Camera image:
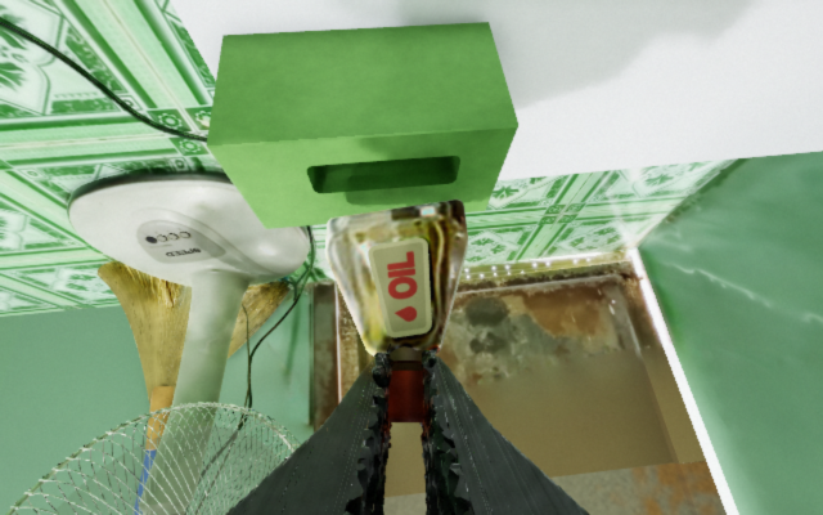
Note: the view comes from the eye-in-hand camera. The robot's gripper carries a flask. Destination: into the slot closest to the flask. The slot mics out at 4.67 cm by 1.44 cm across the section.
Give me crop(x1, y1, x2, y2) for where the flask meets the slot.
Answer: crop(200, 100, 580, 480)
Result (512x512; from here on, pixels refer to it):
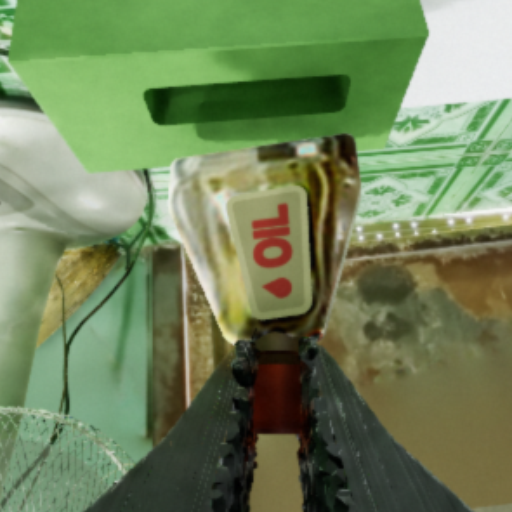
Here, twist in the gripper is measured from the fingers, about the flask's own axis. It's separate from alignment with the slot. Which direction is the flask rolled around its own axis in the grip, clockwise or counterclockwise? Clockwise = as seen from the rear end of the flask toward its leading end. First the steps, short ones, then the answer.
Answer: Across its leading end, its midline runs from (176, 167) to (353, 140)
Square in the fingers, that would run from (172, 160) to (352, 148)
So it's rolled about 9° counterclockwise
So: Counterclockwise
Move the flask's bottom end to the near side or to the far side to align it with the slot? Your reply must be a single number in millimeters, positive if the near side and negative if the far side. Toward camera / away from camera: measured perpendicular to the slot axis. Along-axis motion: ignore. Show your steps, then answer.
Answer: Leading end at (263, 154), slot at (249, 101)
Gap along the axis ≈ 11.2 mm
Pushed straight in, it lands at (259, 114)
Its miss has a component of 14.2 px to the far side
Scale that way ≈ 2.52 px/mm
Offset = 14.2 / 2.52 = 5.6 mm
So: 5.6
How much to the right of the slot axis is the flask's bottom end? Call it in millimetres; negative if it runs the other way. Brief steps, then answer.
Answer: Leading end at (263, 154), slot at (249, 101)
Gap along the axis ≈ 11.2 mm
Pushed straight in, it lands at (259, 114)
Its miss has a component of 8.8 px right
Scale that way ≈ 4.21 px/mm
Offset = 8.8 / 4.21 = 2.1 mm
So: 2.1
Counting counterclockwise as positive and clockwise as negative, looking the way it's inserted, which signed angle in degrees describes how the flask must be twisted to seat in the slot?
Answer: -9°
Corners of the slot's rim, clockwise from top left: (140, 88), (352, 73), (344, 111), (154, 126)
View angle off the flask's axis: 59 degrees
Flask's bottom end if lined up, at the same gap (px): (253, 142)
